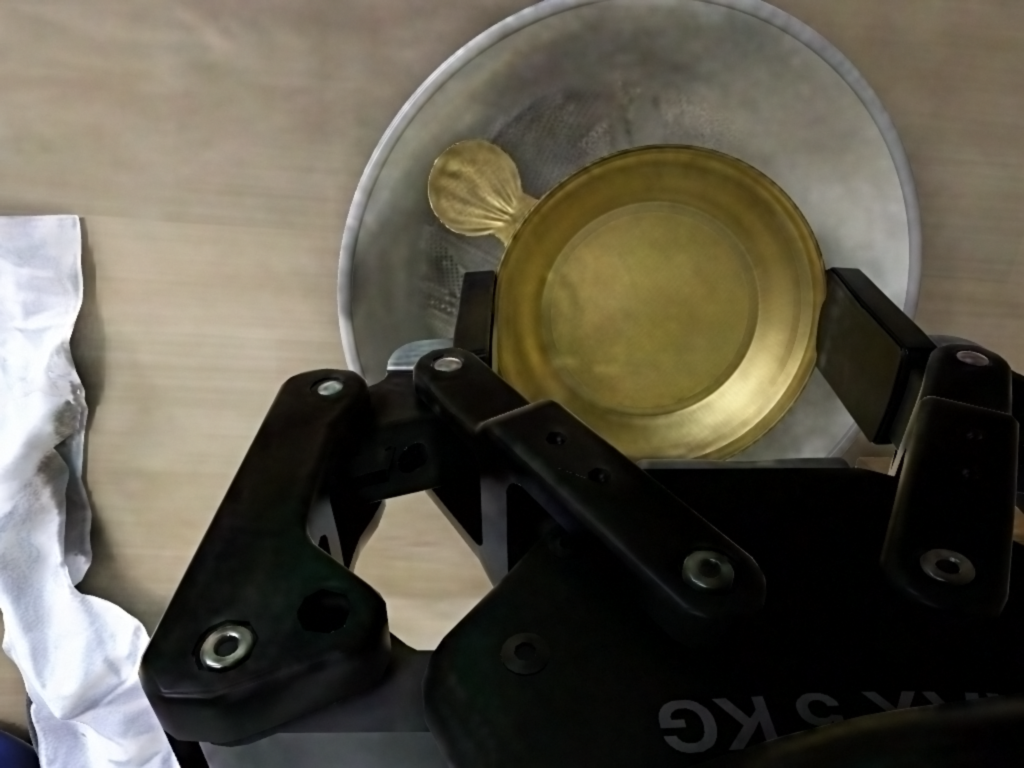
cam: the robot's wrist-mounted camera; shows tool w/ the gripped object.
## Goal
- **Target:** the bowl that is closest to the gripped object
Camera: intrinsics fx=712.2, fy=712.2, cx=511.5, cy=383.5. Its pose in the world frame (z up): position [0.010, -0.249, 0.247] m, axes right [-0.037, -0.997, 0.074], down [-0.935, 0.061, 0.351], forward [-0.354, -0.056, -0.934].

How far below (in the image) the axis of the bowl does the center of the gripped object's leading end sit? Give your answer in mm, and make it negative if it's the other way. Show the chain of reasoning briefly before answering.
Leading end at [649, 313], bowl at [637, 313]
Gap along the axis ≈ 5.7 mm
Pushed straight in, it lands at [643, 307]
Its miss has a component of 6.3 px up in the image
Scale that way ≈ 4.0 px/mm
Offset = 6.3 / 4.0 = 1.6 mm
Answer: -1.6
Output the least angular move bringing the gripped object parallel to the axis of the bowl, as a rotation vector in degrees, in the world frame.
[4, -4, 0]
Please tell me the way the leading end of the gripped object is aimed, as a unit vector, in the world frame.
[-0.07, -0.07, -1.00]
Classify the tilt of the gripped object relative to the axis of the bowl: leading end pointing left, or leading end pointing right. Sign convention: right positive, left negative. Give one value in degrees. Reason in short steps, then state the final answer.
Leading end at [649, 313]
10 mm back along its center line: [657, 321]
If it were straight, that would be at [660, 324]
The difference has a component of 3.1 px left
At about 4.42 px/mm, that's 3.1 / 4.42 = 0.7 mm
Its rear end leans asin(0.7 / 10) = 4° that way, so its leading end points right
Answer: +4
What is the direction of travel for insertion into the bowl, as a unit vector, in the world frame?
[0.00, 0.00, -1.00]
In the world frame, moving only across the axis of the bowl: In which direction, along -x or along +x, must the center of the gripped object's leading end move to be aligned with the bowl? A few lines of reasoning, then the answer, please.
Move right ≈ -1.2 mm, along [-0.04, -1.00, 0.00]
Move down in the image ≈ 1.6 mm, along [-1.00, 0.04, 0.00]
x: -1.2 × -0.04 + 1.6 × -1.0 = -1.6 mm
Answer: -x
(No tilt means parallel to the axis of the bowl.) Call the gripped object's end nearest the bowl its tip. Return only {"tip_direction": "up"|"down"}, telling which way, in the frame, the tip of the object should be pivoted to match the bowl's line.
{"tip_direction": "up"}
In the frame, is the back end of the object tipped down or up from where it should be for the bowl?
up
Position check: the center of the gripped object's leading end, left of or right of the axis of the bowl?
Right
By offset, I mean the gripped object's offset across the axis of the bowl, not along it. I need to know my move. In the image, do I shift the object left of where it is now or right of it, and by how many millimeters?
Left of it, 1.2 mm
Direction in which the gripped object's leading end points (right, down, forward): [0.00, -0.29, 0.96]
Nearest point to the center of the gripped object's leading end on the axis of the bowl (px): [643, 319]
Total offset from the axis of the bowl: 2.0 mm
